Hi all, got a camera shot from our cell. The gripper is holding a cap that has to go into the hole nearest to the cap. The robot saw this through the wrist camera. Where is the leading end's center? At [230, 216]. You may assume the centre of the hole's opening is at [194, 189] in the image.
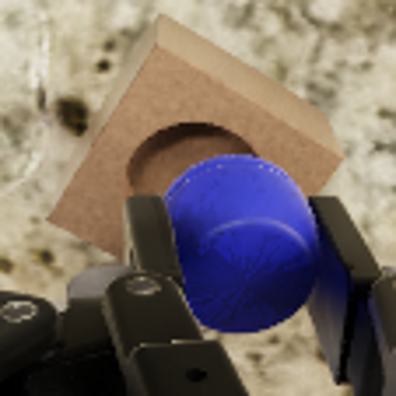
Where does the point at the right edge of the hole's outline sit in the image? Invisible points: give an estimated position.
[266, 185]
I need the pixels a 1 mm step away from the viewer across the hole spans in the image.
4.1
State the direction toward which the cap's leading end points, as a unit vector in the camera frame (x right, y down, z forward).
[-0.03, -0.63, 0.78]
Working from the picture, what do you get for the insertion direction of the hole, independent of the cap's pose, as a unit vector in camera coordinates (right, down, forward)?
[0.06, -0.56, 0.83]
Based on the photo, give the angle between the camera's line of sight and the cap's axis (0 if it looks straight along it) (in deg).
32
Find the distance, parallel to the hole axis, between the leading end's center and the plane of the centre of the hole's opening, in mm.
18 mm
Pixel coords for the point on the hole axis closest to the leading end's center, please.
[195, 225]
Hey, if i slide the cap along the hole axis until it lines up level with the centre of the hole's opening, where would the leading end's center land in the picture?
[226, 180]
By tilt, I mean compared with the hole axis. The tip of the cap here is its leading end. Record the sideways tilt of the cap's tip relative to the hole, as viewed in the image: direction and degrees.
Left, 5°
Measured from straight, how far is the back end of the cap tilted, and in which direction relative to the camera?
5°, away from the camera
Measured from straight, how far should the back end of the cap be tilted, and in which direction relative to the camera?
5°, toward the camera
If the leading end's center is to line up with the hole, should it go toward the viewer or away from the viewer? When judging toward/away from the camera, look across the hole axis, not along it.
away
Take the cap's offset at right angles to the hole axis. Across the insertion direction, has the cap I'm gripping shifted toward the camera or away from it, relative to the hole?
It has shifted toward the camera.
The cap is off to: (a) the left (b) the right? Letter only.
b
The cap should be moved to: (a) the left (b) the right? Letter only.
a
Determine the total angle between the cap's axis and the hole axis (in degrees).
7
